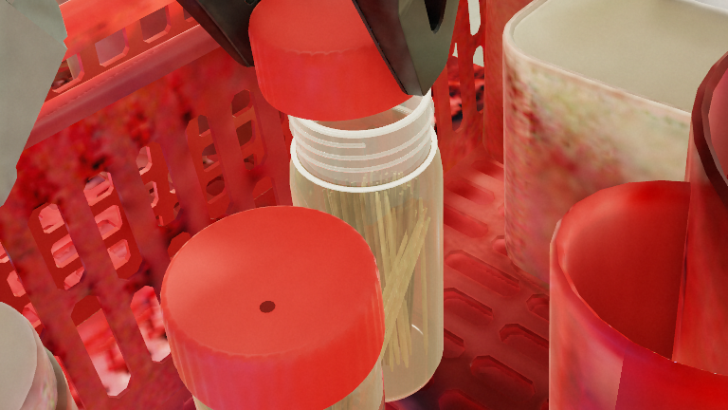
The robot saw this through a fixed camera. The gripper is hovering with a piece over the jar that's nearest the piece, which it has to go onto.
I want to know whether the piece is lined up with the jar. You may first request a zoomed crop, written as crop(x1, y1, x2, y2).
crop(220, 0, 520, 300)
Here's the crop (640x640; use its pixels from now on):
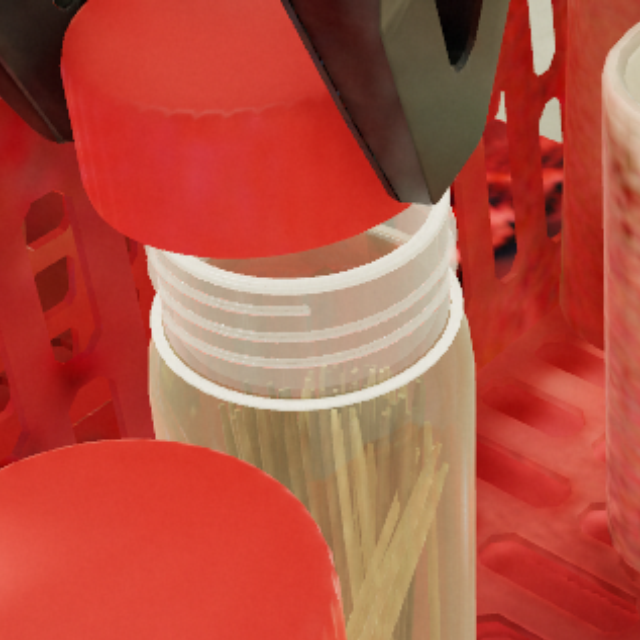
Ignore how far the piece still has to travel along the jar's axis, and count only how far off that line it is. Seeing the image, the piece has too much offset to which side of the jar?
The left
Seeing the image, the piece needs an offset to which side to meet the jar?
The right
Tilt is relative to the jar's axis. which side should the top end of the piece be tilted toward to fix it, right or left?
right
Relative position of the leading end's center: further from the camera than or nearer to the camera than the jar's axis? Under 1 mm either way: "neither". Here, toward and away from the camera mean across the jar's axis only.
further
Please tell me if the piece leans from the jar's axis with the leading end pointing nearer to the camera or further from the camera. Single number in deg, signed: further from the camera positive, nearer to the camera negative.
-1
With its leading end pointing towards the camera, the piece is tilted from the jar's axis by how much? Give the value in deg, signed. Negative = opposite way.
1
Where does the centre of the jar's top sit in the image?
(297, 194)
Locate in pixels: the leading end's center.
(269, 148)
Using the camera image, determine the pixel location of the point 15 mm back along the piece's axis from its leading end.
(250, 29)
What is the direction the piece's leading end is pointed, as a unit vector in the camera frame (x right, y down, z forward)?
[0.12, 0.75, 0.65]
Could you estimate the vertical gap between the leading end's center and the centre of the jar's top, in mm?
3.9 mm
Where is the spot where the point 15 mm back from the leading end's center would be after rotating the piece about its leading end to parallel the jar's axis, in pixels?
(258, 29)
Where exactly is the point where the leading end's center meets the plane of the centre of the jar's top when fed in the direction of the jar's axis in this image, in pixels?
(271, 177)
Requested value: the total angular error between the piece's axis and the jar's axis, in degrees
4°
